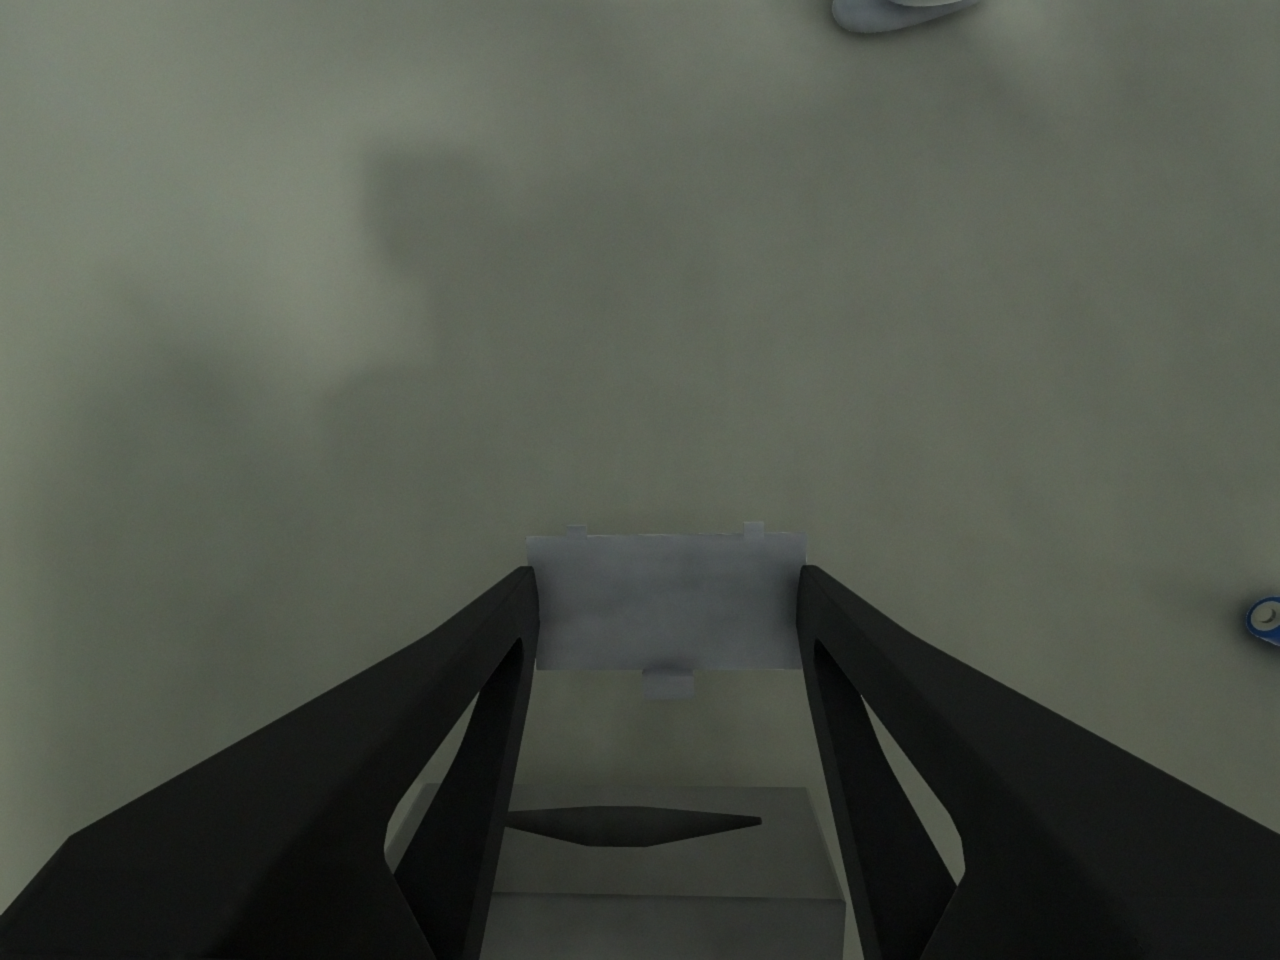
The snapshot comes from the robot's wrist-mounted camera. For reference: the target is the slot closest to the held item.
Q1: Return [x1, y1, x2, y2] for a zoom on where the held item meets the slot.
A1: [350, 270, 1040, 960]
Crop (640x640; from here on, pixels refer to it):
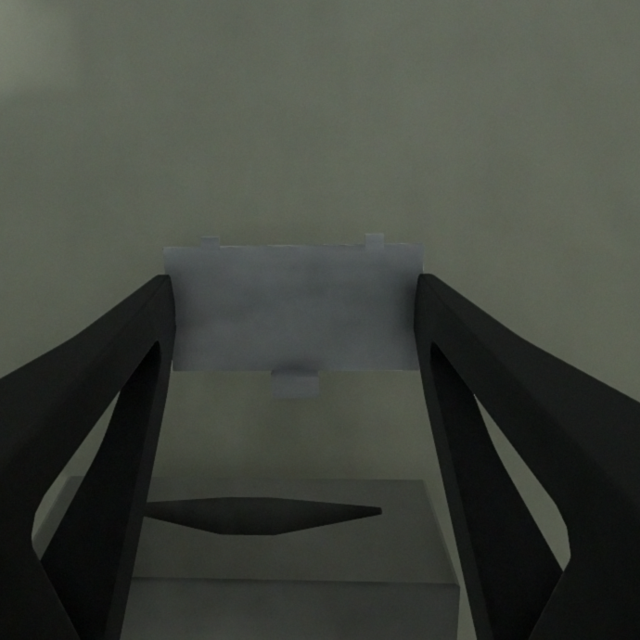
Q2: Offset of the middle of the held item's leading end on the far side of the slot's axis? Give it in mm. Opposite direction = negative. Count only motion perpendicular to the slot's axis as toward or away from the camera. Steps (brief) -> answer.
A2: Leading end at (295, 392), slot at (248, 515)
Gap along the axis ≈ 29.2 mm
Pushed straight in, it lands at (297, 497)
Its miss has a component of 15.7 px away from the camera
Scale that way ≈ 3.3 px/mm
Offset = 15.7 / 3.3 = 4.8 mm
Final answer: 4.8
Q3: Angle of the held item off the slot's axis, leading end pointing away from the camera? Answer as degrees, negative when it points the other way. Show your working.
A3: Leading end at (295, 392)
30 mm back along its center line: (292, 273)
If it were straight, that would be at (293, 272)
The difference has a component of 0.5 px towards the camera
At about 1.65 px/mm, that's 0.5 / 1.65 = 0.3 mm
Its tail end leans asin(0.3 / 30) = 1° that way, so its leading end points away from the camera
Final answer: 1
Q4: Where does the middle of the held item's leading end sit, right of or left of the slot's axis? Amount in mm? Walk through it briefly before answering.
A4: Leading end at (295, 392), slot at (248, 515)
Gap along the axis ≈ 29.2 mm
Pushed straight in, it lands at (297, 497)
Its miss has a component of 48.8 px right
Scale that way ≈ 4.1 px/mm
Offset = 48.8 / 4.1 = 11.9 mm
Final answer: 11.9 mm right
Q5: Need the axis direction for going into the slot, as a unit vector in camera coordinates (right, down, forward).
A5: [0.03, 0.98, 0.22]
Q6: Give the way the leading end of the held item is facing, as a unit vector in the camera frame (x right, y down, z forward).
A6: [0.03, 0.97, 0.22]
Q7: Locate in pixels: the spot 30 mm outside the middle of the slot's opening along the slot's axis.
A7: (244, 403)
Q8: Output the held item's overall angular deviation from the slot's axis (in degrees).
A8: 1
